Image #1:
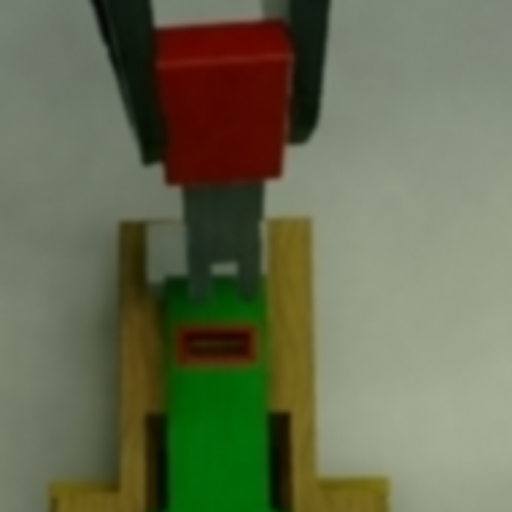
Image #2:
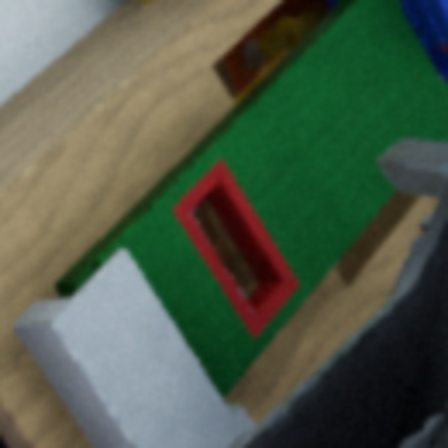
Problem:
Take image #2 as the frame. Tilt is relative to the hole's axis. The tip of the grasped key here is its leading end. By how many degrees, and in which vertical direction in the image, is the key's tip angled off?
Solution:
10° up
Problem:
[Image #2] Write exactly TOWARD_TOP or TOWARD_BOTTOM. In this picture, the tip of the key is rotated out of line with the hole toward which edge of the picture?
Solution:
TOWARD_TOP
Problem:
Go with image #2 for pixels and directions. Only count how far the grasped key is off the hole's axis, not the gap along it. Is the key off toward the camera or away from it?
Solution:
away
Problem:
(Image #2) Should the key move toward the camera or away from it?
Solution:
toward
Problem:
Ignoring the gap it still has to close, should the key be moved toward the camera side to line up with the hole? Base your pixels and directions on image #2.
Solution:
Yes
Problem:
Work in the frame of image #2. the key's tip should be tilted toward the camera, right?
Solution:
yes
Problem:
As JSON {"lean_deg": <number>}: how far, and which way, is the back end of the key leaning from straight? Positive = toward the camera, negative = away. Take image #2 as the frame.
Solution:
{"lean_deg": 14}
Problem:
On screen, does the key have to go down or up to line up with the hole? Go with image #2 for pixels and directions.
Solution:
Down
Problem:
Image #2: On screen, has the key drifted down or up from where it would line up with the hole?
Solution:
Up
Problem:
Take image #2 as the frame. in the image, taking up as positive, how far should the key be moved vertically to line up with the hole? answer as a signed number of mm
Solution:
-4 mm
